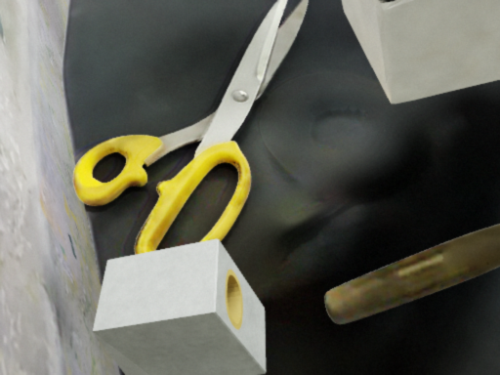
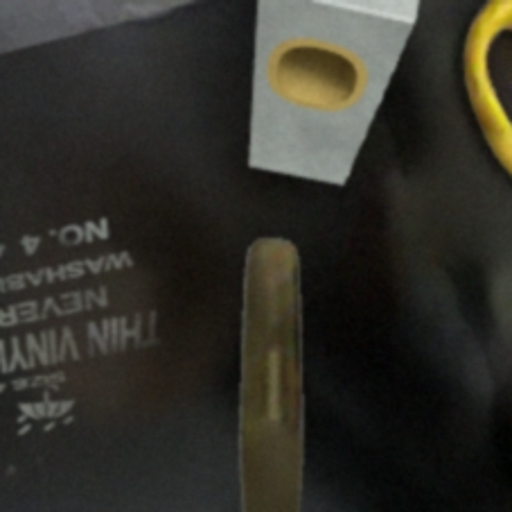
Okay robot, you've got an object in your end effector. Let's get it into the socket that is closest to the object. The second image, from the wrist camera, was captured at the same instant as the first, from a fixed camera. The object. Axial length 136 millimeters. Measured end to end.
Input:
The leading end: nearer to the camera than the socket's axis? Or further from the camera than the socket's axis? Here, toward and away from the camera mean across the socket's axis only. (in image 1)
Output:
further

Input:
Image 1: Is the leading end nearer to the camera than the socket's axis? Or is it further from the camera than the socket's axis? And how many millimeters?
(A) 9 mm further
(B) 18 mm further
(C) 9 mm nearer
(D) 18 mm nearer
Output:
A

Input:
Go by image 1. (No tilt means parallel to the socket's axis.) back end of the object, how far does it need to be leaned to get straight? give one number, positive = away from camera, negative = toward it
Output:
+6.1°

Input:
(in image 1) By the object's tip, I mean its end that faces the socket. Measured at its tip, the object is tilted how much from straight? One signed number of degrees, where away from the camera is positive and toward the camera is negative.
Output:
+6.1°
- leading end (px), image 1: [328, 309]
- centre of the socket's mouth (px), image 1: [234, 298]
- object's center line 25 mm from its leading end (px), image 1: [397, 283]
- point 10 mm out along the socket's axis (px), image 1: [261, 294]
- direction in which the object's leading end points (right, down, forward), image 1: [-0.86, 0.42, 0.29]
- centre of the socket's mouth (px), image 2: [316, 77]
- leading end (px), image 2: [272, 247]
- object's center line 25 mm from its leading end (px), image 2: [271, 350]
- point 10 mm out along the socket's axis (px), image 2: [308, 127]
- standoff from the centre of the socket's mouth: 31 mm
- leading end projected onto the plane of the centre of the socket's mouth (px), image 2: [292, 113]
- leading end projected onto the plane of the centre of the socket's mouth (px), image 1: [245, 322]
